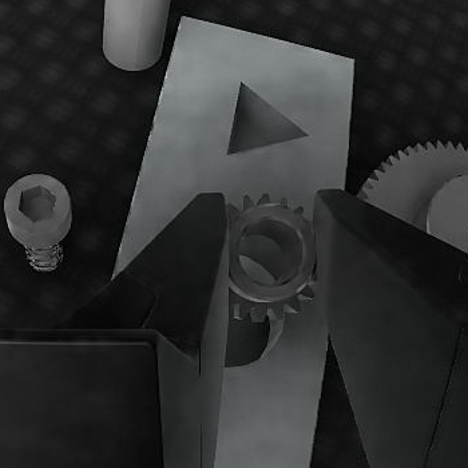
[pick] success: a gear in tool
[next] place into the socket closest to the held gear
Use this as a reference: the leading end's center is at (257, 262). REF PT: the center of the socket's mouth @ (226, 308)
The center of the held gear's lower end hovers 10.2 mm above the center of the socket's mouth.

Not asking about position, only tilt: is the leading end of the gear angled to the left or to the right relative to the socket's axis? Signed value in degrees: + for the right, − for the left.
+7
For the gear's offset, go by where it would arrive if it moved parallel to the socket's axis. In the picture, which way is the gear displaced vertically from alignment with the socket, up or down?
Up
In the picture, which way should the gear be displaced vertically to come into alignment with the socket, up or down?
Down
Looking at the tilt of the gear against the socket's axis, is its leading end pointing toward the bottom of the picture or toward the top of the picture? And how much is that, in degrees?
16 degrees up
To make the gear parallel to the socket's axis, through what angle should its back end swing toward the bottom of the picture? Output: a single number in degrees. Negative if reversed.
-16
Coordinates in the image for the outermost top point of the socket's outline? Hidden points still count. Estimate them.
(225, 252)
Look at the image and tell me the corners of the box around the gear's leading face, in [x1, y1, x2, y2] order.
[197, 203, 315, 321]
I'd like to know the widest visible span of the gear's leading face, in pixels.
119
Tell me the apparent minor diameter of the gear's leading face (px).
117
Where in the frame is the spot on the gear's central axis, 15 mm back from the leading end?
(266, 254)
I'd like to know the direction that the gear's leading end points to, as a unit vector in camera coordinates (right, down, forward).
[0.01, 0.23, 0.97]
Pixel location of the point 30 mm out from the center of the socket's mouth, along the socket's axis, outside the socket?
(262, 254)
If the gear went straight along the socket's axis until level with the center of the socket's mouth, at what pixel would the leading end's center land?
(245, 279)
